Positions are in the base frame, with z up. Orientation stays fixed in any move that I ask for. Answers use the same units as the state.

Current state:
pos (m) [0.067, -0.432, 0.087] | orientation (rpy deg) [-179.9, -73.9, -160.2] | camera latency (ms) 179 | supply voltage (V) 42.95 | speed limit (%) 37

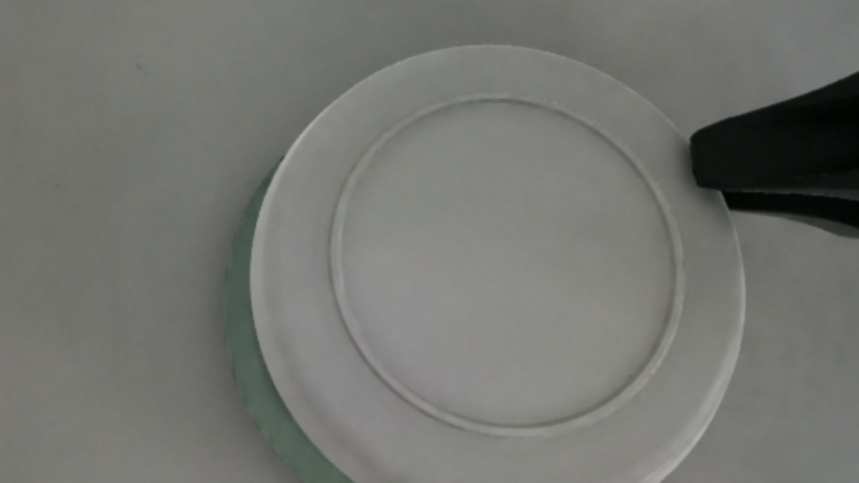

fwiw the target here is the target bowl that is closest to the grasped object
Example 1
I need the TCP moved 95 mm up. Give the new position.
[0.067, -0.432, 0.182]

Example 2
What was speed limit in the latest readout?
37%
